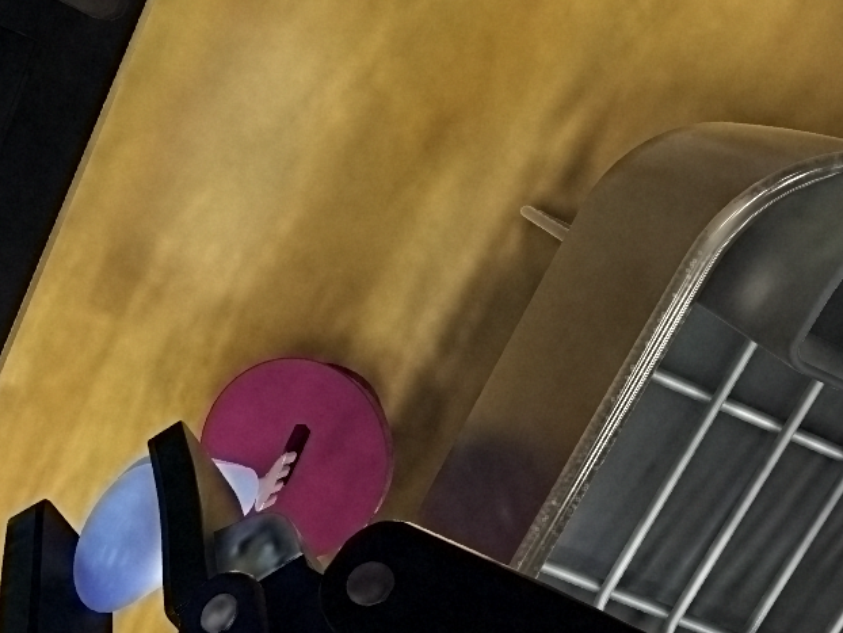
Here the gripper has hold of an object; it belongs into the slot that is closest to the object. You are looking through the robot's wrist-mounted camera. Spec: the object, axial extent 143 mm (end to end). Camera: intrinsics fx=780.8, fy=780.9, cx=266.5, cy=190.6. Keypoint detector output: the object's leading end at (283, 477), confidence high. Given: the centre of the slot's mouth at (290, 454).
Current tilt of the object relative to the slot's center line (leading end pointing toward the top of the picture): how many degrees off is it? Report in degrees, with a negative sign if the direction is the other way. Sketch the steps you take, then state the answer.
Leading end at (283, 477)
50 mm back along its center line: (246, 491)
If it were straight, that would be at (247, 488)
The difference has a component of 3.5 px toward the bottom of the picture
At about 4.07 px/mm, that's 3.5 / 4.07 = 0.9 mm
Its rear end leans asin(0.9 / 50) = 1° that way, so its leading end points toward the top of the picture
Answer: 1

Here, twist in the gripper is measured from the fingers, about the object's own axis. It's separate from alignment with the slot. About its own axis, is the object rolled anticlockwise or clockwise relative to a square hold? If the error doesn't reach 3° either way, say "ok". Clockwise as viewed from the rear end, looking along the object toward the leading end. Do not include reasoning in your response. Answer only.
Anticlockwise

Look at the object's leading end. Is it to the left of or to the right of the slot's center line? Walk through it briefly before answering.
Leading end at (283, 477), slot at (290, 454)
Gap along the axis ≈ 28.0 mm
Pushed straight in, it lands at (298, 473)
Its miss has a component of 7.6 px to the right
Scale that way ≈ 2.76 px/mm
Offset = 7.6 / 2.76 = 2.8 mm
Answer: Right

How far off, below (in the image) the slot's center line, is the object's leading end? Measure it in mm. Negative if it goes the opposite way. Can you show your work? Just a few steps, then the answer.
Leading end at (283, 477), slot at (290, 454)
Gap along the axis ≈ 28.0 mm
Pushed straight in, it lands at (298, 473)
Its miss has a component of 18.3 px toward the bottom of the picture
Scale that way ≈ 2.96 px/mm
Offset = 18.3 / 2.96 = 6.2 mm
Answer: 6.2
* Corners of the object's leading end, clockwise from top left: (293, 451), (297, 453), (274, 504), (269, 501)
